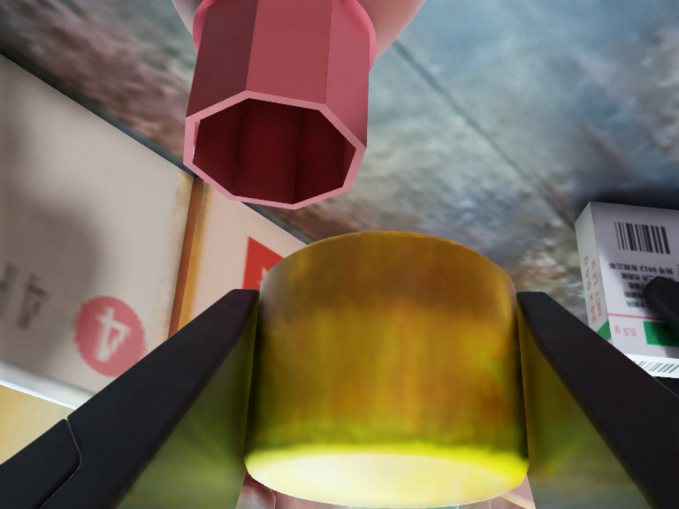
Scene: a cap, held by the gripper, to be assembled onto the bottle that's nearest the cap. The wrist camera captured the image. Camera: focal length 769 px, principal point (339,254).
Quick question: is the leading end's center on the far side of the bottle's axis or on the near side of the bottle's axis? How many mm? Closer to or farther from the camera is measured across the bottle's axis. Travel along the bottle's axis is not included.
1 mm to the near side
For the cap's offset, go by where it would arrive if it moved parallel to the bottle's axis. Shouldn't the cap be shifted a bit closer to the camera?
No
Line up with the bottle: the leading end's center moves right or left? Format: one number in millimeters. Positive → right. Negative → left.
-18
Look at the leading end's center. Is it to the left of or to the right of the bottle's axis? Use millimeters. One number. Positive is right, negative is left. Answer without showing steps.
18
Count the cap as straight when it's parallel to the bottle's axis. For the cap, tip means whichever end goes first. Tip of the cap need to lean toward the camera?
No
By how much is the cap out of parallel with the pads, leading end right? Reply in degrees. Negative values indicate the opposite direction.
0
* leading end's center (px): (386,286)
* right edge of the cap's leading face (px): (507,293)
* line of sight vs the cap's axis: 64°
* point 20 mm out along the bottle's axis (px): (260,269)
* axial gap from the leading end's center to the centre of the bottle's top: 22 mm
